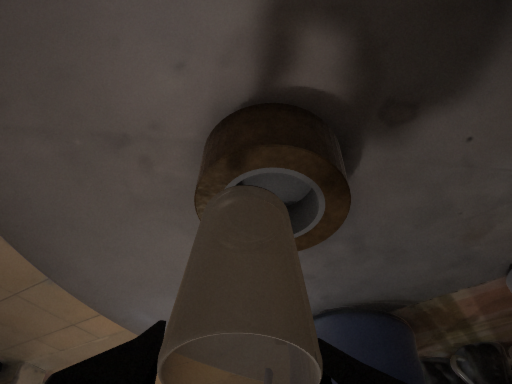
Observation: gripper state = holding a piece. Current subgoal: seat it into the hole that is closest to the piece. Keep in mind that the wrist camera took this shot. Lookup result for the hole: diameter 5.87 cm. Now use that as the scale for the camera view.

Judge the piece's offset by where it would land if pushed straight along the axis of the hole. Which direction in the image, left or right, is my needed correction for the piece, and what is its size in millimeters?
Right, 16 mm
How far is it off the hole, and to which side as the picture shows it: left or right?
16 mm to the left
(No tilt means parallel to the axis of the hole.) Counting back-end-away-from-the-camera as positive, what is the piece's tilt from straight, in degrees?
-6.7 degrees
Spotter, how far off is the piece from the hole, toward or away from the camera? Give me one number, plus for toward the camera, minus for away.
-4 mm
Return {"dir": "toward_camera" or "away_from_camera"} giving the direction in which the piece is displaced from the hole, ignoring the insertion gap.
{"dir": "away_from_camera"}
